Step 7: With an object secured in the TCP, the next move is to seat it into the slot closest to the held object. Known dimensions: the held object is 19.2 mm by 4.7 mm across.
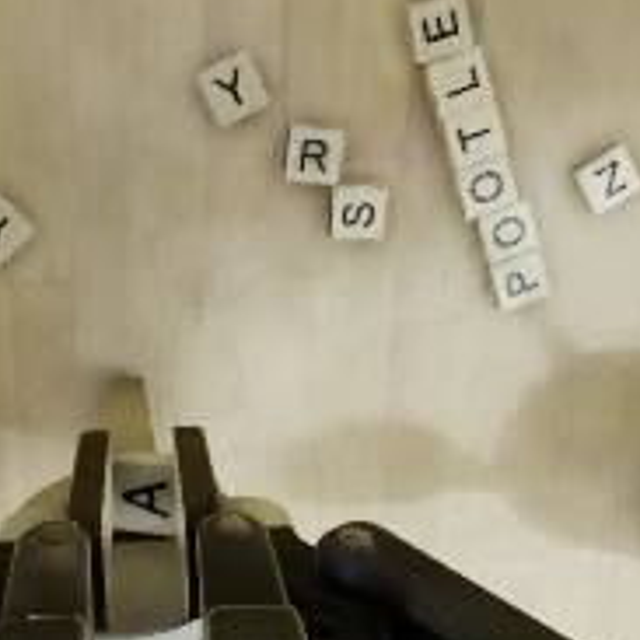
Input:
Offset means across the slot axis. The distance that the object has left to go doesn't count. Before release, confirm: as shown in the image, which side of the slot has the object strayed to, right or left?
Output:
Right
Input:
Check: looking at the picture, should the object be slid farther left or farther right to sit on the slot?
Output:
Farther left
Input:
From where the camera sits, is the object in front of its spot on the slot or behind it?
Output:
in front
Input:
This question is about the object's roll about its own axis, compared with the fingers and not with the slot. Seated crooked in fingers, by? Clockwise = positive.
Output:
+13°
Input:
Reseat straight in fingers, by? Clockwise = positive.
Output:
-13°
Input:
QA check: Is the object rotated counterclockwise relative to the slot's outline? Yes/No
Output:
No
